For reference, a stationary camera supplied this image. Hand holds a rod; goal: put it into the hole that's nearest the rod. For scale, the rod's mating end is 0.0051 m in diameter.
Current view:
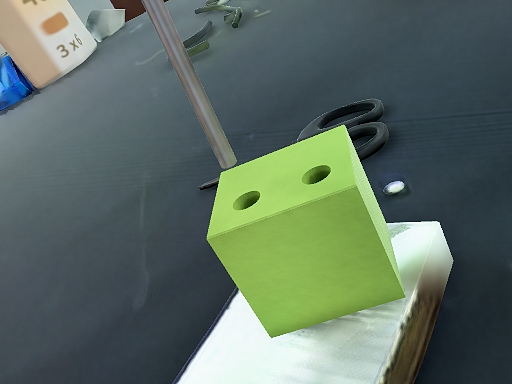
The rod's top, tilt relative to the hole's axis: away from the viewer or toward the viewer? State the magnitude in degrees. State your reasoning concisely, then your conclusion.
If it were straight, the rod would be seen about 66° from end-on
It's seen about 67° from end-on
Its top leans 67 - 66 = 1° away from the viewer, so its bottom points toward the viewer
So: Away, 1°
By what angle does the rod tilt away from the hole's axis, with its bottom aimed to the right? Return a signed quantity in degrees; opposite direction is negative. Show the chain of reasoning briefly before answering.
Bottom at [229, 164]
30 mm back along its center line: [185, 70]
If it were straight, that would be at [178, 74]
The difference has a component of 8.5 px to the right
At about 3.74 px/mm, that's 8.5 / 3.74 = 2.3 mm
Its top leans asin(2.3 / 30) = 4° that way, so its bottom points to the left
So: -4
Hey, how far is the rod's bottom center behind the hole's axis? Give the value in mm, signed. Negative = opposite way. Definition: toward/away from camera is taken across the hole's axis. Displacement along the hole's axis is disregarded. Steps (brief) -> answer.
Bottom at [229, 164], hole at [246, 200]
Gap along the axis ≈ 11.3 mm
Pushed straight in, it lands at [246, 193]
Its miss has a component of 5.9 px away from the viewer
Scale that way ≈ 1.55 px/mm
Offset = 5.9 / 1.55 = 3.8 mm
So: 3.8
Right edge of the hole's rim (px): [259, 192]
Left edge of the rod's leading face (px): [221, 167]
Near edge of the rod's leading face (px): [230, 167]
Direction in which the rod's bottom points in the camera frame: [0.36, 0.81, 0.46]
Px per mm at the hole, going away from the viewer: 1.6
